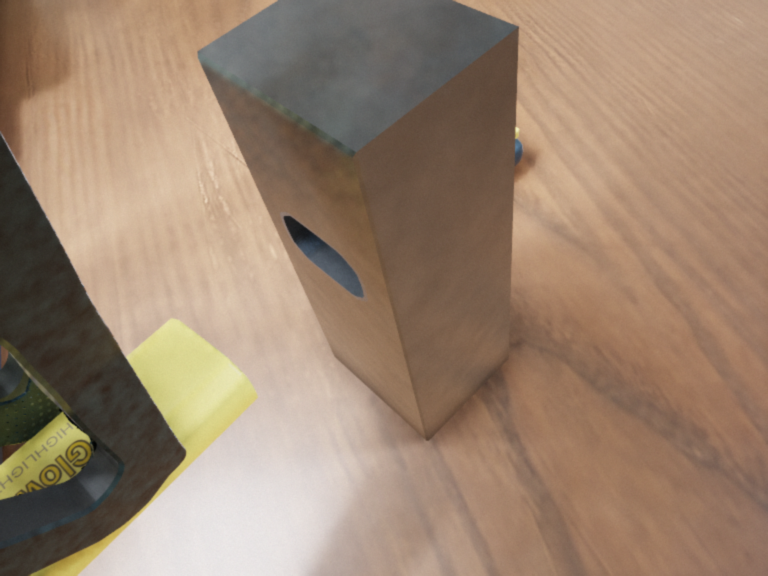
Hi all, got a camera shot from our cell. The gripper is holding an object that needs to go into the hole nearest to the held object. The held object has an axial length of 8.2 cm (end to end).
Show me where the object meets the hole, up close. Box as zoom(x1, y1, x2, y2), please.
zoom(60, 70, 490, 500)
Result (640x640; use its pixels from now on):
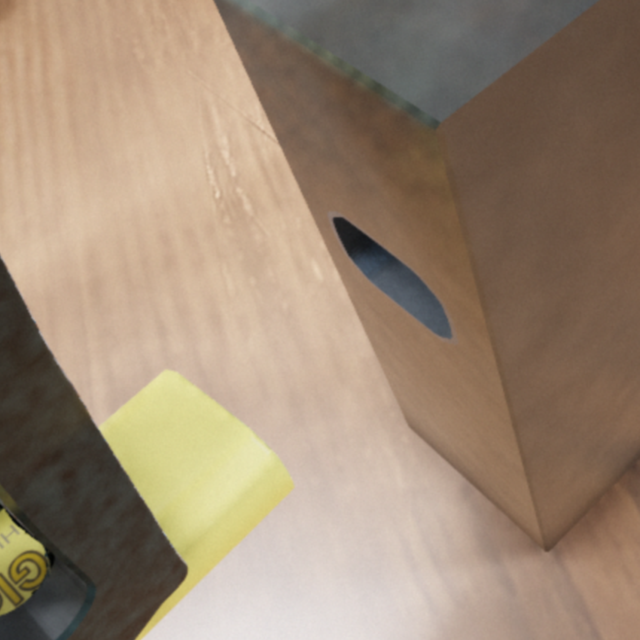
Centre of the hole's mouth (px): [391, 277]
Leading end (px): [230, 426]
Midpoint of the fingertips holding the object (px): [79, 550]
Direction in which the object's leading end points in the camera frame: [0.63, -0.64, 0.43]
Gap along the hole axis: 32 mm
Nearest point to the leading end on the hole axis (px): [220, 418]
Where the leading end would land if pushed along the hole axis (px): [408, 278]
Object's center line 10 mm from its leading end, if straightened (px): [168, 478]
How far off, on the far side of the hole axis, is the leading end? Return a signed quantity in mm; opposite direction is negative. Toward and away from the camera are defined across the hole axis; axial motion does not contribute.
-7
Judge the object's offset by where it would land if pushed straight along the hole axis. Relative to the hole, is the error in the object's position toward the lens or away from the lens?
Toward the lens
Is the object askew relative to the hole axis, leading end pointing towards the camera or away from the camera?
Away
